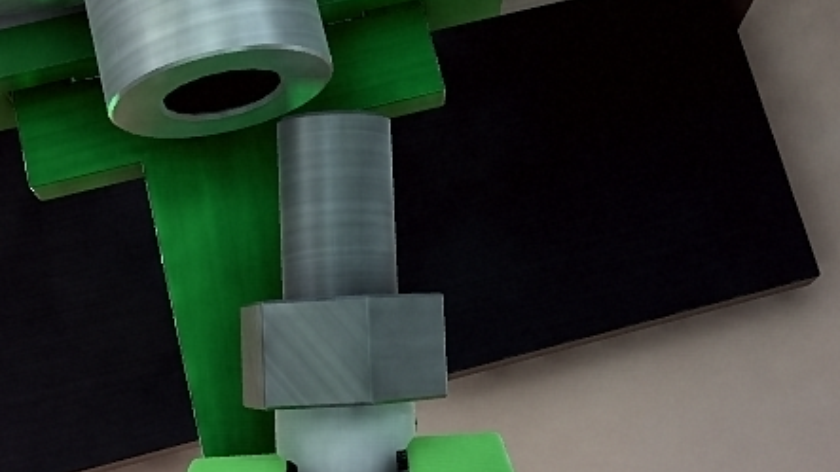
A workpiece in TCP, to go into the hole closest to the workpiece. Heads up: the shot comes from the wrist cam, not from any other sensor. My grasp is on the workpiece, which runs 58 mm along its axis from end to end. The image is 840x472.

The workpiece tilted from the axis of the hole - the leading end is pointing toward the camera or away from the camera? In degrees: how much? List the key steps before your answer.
If it were straight, the workpiece would be seen about 72° from end-on
It's seen about 82° from end-on
Its tail end leans 82 - 72 = 10° away from the camera, so its leading end points toward the camera
=> toward, 10°
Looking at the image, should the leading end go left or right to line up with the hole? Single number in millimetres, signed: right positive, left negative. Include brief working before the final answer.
Leading end at [333, 118], hole at [223, 94]
Gap along the axis ≈ 4.3 mm
Pushed straight in, it lands at [322, 73]
Its miss has a component of 101.7 px right
Scale that way ≈ 11.34 px/mm
Offset = 101.7 / 11.34 = 9.0 mm
=> -9.0
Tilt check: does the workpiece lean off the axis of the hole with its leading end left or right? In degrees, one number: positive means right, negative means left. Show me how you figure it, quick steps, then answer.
Leading end at [333, 118]
20 mm back along its center line: [342, 344]
If it were straight, that would be at [387, 334]
The difference has a component of 45.9 px left
At about 11.67 px/mm, that's 45.9 / 11.67 = 3.9 mm
Its tail end leans asin(3.9 / 20) = 11° that way, so its leading end points right
=> 11
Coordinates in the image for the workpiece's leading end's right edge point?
[390, 115]
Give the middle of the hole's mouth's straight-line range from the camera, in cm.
13.9 cm
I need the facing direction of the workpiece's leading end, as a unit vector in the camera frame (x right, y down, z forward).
[-0.05, -0.99, 0.13]
